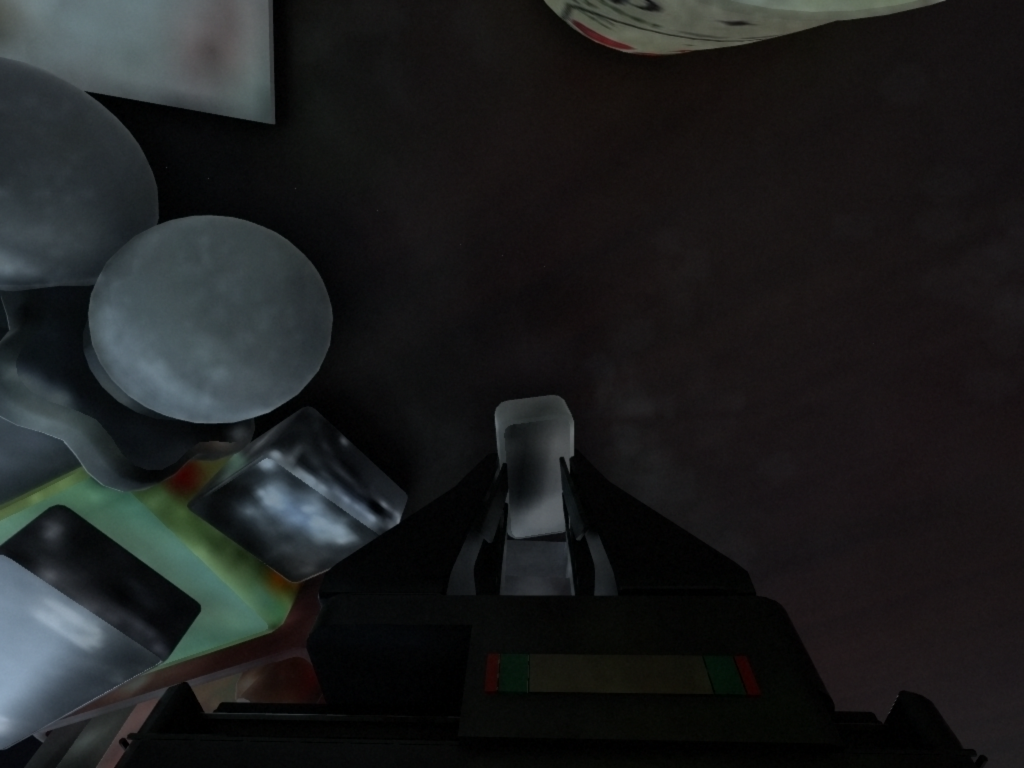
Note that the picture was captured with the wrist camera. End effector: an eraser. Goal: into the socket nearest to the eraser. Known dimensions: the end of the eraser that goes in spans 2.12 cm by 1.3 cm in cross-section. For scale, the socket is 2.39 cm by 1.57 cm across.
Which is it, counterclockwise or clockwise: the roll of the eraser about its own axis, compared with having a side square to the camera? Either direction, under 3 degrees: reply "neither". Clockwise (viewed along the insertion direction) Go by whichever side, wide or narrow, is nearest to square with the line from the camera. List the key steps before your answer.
Across its leading end, its midline runs from [508, 527] to [566, 519]
Square to the camera, that would run from [507, 524] to [567, 522]
So it's rolled about 8° counterclockwise
Answer: Counterclockwise
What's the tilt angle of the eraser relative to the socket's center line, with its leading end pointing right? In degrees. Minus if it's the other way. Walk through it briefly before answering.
Leading end at [537, 523]
30 mm back along its center line: [533, 443]
If it were straight, that would be at [541, 444]
The difference has a component of 7.5 px left
At about 3.42 px/mm, that's 7.5 / 3.42 = 2.2 mm
Its tail end leans asin(2.2 / 30) = 4° that way, so its leading end points right
Answer: +4
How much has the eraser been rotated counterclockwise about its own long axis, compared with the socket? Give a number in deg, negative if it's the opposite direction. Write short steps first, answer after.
Across its leading end, its midline runs from [508, 527] to [566, 519]
Matched to the socket, that would run from [507, 524] to [567, 523]
So it's rolled about 10° counterclockwise
Answer: +10
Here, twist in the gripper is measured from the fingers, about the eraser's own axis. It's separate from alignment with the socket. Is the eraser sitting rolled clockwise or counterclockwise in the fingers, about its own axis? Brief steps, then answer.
Across its leading end, its midline runs from [508, 527] to [566, 519]
Square in the fingers, that would run from [507, 524] to [567, 523]
So it's rolled about 10° counterclockwise
Answer: Counterclockwise
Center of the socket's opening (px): [535, 558]
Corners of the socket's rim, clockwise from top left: [500, 539], [569, 542], [573, 578], [497, 575]
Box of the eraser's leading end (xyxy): [505, 506, 571, 542]
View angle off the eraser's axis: 49 degrees
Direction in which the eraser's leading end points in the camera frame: [0.06, 0.90, 0.43]
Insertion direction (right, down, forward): [-0.01, 0.90, 0.44]
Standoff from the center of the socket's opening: 14.9 mm
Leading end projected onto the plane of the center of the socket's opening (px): [535, 558]
